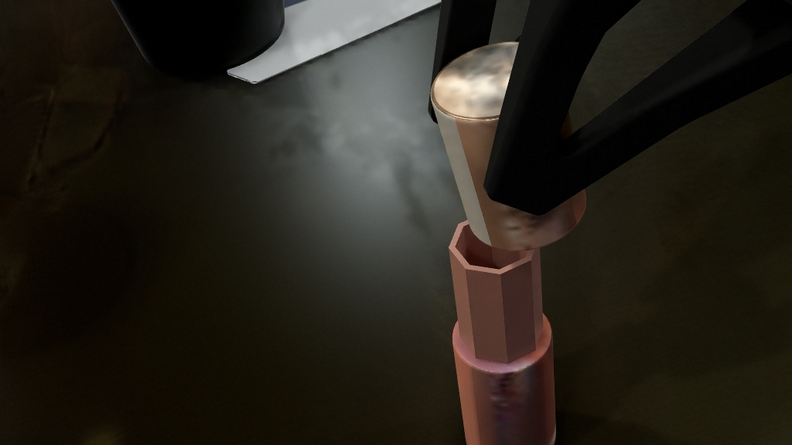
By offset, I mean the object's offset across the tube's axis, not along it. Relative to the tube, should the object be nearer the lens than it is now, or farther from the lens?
Farther
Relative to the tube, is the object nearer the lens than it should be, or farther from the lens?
Nearer
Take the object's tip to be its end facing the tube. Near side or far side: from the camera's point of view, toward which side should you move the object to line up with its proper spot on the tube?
Far side
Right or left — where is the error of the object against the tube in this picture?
Right
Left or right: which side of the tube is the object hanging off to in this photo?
right
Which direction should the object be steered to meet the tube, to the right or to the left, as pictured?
It should be steered to the left.
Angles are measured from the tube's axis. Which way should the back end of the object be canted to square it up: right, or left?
It should be canted right.
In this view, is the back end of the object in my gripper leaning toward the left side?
Yes
